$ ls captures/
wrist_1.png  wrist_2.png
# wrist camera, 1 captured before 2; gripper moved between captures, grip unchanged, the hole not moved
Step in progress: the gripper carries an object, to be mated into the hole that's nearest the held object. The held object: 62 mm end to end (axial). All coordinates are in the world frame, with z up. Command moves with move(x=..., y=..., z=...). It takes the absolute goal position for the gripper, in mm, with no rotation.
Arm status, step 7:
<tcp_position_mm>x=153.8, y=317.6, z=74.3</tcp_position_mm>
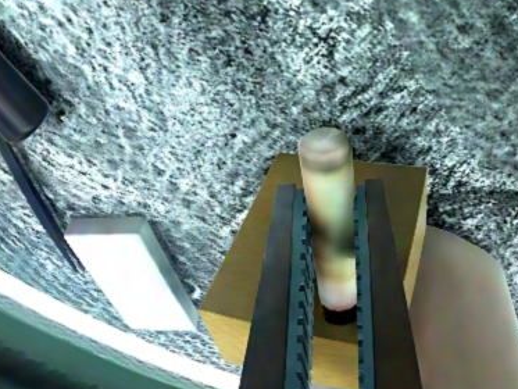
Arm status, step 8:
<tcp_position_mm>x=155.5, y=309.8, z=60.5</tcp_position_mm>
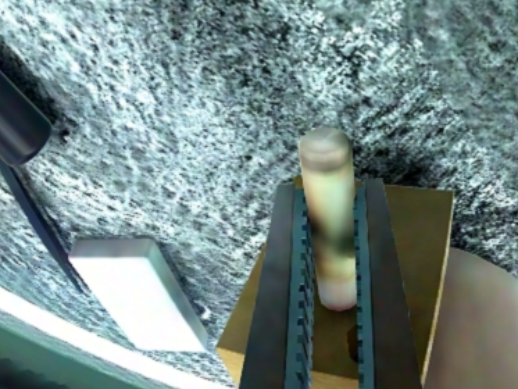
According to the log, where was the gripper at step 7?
x=153.8, y=317.6, z=74.3

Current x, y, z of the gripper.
x=155.5, y=309.8, z=60.5
